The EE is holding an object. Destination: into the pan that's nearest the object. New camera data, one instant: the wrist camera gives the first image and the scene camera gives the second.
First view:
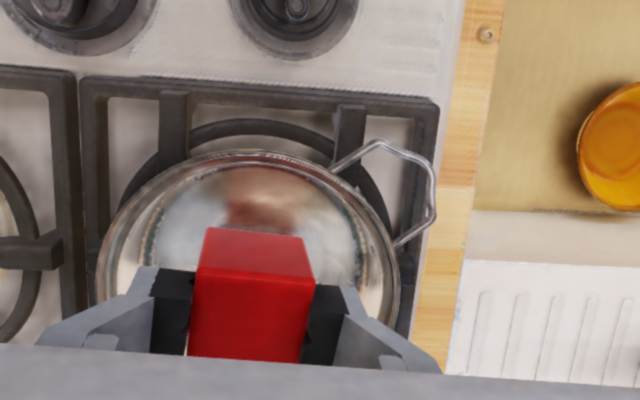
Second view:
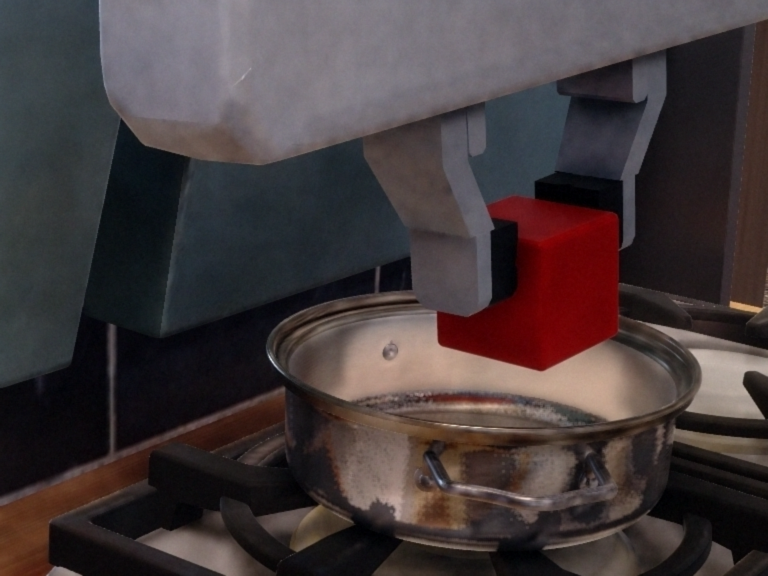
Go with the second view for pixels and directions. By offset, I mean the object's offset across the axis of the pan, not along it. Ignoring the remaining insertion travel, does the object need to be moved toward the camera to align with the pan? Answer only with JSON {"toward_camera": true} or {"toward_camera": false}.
{"toward_camera": false}
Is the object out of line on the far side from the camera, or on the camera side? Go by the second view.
On the camera side, 4.8 mm.
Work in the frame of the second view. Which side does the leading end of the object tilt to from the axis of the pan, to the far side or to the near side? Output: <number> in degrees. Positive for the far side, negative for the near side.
2
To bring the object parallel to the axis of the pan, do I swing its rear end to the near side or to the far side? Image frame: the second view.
Far side
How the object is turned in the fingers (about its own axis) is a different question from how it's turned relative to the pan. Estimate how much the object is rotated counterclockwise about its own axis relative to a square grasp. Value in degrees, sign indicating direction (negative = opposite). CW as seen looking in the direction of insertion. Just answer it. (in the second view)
0
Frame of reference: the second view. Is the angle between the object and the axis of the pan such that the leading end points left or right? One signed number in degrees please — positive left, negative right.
-5
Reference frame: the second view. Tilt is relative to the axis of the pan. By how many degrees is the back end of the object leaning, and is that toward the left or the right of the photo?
5°, toward the left.
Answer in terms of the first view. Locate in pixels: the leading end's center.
[249, 274]
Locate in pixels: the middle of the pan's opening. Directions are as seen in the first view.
[251, 299]
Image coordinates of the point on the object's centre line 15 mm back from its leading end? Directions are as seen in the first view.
[249, 299]
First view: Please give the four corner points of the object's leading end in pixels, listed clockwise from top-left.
[205, 224], [304, 236], [288, 319], [195, 311]
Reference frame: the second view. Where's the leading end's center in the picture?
[528, 341]
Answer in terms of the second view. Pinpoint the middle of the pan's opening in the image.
[483, 351]
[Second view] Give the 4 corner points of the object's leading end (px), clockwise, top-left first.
[434, 347], [514, 311], [620, 335], [542, 375]
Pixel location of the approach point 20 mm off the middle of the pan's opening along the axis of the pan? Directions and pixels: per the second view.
[489, 267]
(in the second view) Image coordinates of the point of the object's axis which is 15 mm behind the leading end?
[527, 277]
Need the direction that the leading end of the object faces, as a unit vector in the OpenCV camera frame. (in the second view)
[0.04, 0.95, 0.31]
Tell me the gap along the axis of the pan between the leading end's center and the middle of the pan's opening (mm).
4.7 mm
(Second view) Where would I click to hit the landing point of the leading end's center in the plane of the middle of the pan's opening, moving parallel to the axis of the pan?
[526, 361]
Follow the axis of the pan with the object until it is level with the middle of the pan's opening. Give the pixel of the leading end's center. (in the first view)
[250, 268]
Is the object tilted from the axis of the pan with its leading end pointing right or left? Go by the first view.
Left
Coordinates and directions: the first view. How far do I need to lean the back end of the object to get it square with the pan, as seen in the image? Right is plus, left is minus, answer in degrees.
-5°
